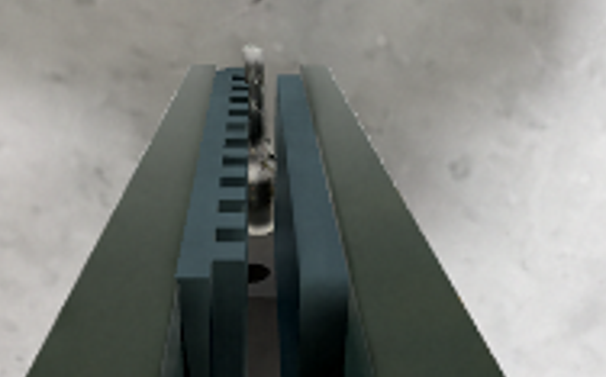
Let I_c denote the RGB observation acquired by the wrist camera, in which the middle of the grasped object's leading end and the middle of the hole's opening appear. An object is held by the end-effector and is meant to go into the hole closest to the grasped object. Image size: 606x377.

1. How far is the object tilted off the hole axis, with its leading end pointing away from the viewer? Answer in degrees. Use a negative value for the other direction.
20.1

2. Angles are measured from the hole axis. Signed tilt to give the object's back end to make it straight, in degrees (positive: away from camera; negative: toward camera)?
+20.1°

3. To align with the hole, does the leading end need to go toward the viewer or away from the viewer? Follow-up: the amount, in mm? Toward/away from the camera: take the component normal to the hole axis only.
7 mm away

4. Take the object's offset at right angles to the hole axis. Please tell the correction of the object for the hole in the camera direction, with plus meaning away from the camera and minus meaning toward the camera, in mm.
+7 mm

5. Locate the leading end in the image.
(257,224)

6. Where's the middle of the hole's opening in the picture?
(249,273)

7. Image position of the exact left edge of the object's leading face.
(237,225)

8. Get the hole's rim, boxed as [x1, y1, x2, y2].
[227, 263, 270, 283]

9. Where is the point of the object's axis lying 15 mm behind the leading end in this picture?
(255,134)

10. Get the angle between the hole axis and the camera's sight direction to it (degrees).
62.4

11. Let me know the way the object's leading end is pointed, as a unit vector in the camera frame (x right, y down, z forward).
[0.00, 0.79, 0.61]

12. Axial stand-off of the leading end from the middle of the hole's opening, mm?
11 mm

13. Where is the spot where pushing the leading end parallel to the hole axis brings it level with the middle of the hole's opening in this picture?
(261,295)
